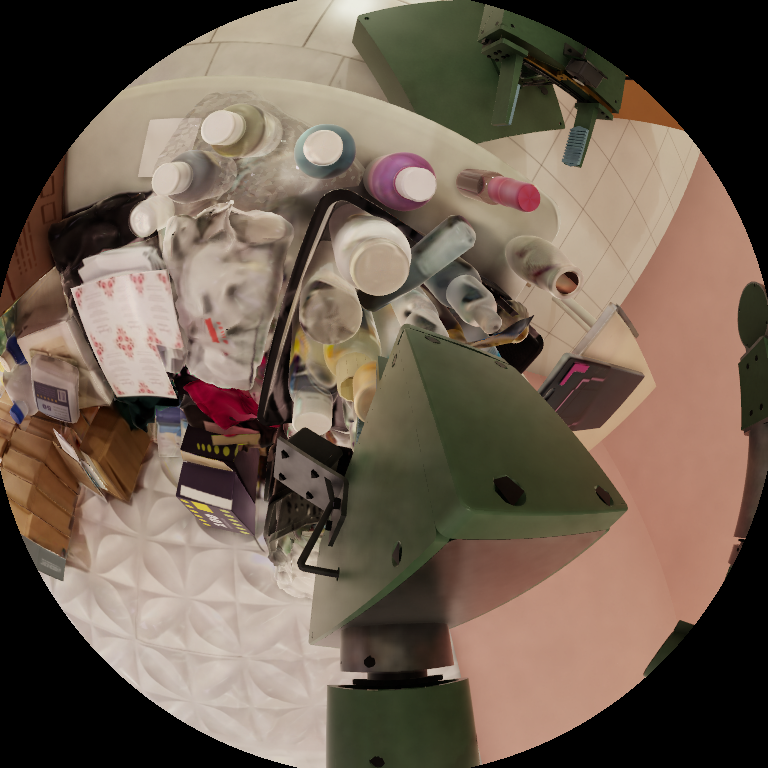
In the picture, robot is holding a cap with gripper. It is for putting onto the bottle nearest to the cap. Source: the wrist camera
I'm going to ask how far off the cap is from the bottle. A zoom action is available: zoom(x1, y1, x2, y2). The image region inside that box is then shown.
zoom(300, 290, 440, 430)
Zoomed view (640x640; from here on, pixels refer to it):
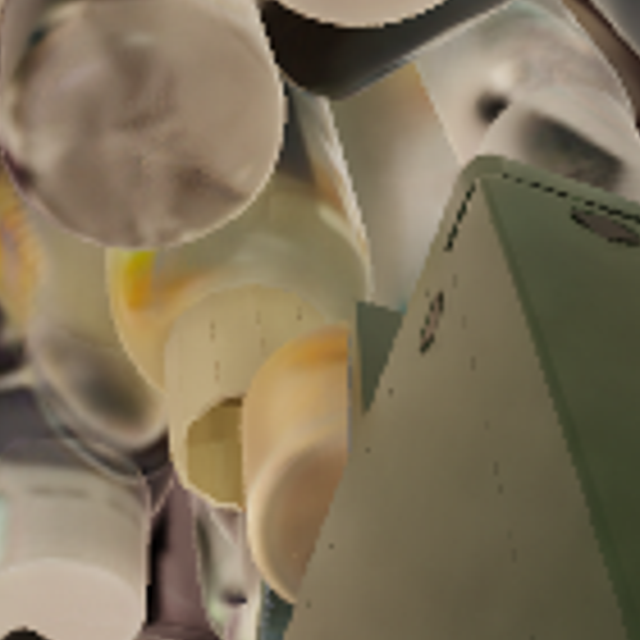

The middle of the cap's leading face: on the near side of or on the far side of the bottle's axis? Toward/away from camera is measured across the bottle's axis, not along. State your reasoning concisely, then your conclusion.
Leading end at [354, 421], bottle at [262, 451]
Gap along the axis ≈ 8.4 mm
Pushed straight on, it lands at [347, 388]
Its miss has a component of 47.1 px to the near side
Scale that way ≈ 3.89 px/mm
Offset = 47.1 / 3.89 = 12.1 mm
=> near side

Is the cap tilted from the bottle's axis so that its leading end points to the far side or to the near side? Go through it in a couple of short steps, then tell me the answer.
Leading end at [354, 421]
10 mm back along its center line: [361, 451]
If it were straight, that would be at [363, 462]
The difference has a component of 10.2 px to the near side
At about 4.06 px/mm, that's 10.2 / 4.06 = 2.5 mm
Its tail end leans asin(2.5 / 10) = 14° that way, so its leading end points to the far side
=> far side

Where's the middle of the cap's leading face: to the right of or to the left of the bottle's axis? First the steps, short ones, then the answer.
Leading end at [354, 421], bottle at [262, 451]
Gap along the axis ≈ 8.4 mm
Pushed straight on, it lands at [347, 388]
Its miss has a component of 94.4 px right
Scale that way ≈ 5.5 px/mm
Offset = 94.4 / 5.5 = 17.2 mm
=> right

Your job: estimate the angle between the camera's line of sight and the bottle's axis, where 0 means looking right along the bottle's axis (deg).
46

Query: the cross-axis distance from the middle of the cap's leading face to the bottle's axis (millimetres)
21.0
